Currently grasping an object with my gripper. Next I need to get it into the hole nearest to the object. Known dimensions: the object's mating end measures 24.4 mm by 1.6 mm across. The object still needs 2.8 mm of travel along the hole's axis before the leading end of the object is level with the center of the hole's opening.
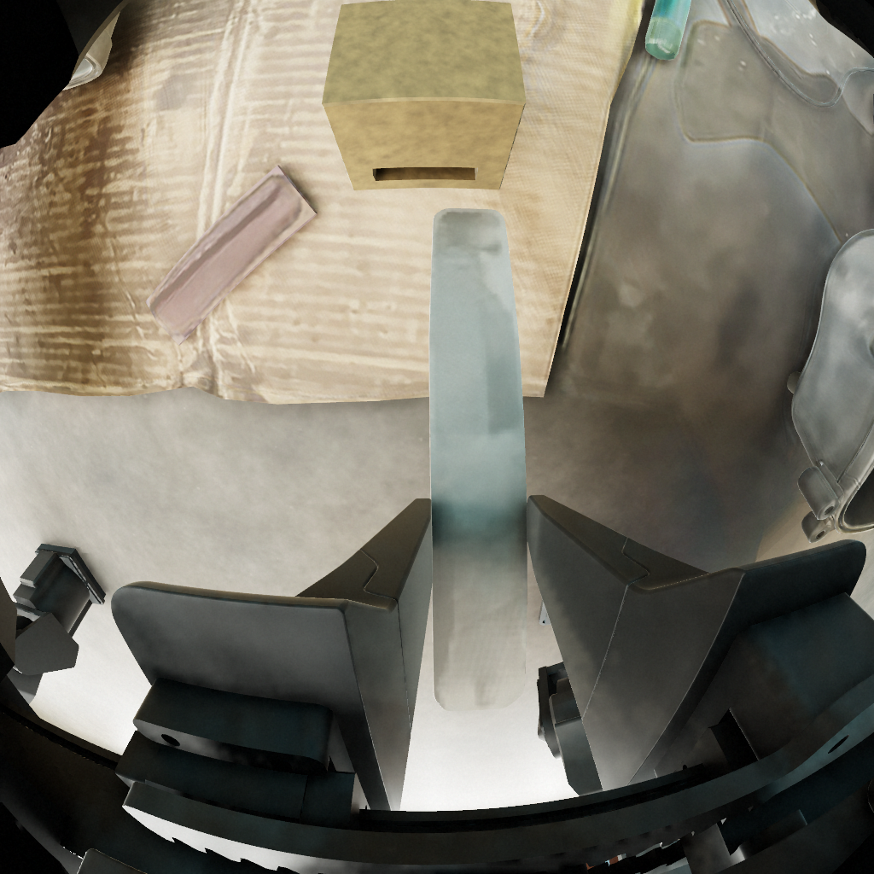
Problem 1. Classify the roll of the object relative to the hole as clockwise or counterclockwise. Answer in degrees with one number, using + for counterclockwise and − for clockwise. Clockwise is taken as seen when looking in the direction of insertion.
-1
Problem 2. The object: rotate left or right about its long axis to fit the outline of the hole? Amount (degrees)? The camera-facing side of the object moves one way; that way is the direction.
left, 1°
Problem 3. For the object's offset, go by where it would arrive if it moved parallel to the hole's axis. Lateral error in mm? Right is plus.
13.3 mm
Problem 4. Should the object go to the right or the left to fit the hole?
It should go to the left.
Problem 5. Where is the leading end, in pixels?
[469, 209]
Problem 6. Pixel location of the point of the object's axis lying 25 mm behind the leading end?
[473, 273]
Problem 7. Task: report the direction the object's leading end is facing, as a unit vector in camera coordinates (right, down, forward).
[-0.01, -0.99, 0.14]
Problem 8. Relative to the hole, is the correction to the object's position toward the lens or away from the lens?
Toward the lens
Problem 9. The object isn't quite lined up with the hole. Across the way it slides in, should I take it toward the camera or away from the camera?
toward
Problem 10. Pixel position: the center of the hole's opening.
[425, 173]
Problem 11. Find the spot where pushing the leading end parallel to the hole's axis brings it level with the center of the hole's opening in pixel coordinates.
[469, 202]
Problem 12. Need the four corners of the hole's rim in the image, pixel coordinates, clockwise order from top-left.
[371, 168], [478, 167], [476, 180], [374, 181]
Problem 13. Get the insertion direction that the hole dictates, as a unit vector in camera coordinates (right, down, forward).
[0.00, -1.00, -0.05]
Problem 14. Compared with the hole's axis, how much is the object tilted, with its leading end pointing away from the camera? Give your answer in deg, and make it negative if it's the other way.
11
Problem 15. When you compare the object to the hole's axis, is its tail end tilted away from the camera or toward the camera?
toward
